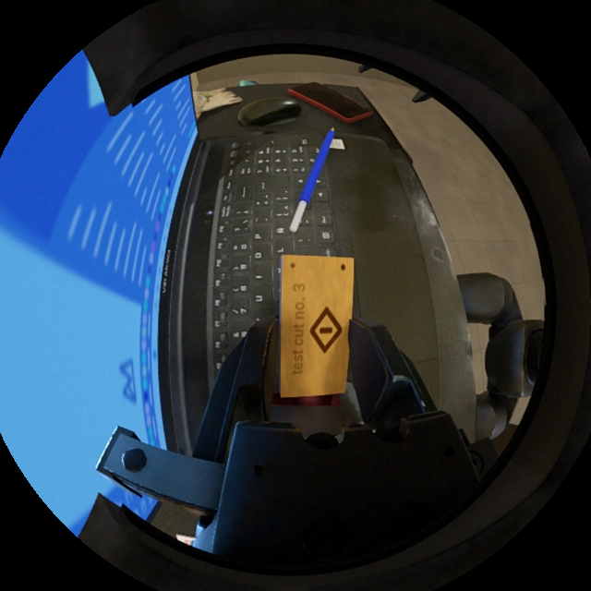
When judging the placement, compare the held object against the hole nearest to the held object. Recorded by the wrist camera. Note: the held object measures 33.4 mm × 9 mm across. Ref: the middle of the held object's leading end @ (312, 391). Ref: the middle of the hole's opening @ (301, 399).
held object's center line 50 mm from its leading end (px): (316, 295)
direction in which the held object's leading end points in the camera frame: [-0.02, 1.00, 0.10]

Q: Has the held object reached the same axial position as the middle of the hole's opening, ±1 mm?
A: no
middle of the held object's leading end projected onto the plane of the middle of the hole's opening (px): (311, 400)

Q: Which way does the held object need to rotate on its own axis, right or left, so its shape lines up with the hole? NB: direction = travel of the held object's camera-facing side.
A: left

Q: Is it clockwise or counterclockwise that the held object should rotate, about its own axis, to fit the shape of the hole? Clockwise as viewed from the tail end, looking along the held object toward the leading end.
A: clockwise

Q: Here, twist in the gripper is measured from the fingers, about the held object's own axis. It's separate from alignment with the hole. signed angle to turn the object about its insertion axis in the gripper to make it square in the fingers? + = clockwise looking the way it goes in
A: +9.5°

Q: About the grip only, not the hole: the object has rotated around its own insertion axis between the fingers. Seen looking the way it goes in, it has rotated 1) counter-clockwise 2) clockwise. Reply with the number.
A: 1

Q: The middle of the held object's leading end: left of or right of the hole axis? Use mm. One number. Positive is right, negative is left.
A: 5.1

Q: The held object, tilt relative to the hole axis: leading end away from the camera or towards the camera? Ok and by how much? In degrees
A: towards, 1.6°

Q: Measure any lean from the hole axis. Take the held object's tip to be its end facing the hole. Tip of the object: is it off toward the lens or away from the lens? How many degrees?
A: Toward the lens, 1.6°

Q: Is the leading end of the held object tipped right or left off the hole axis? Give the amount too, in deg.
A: right, 1.3°
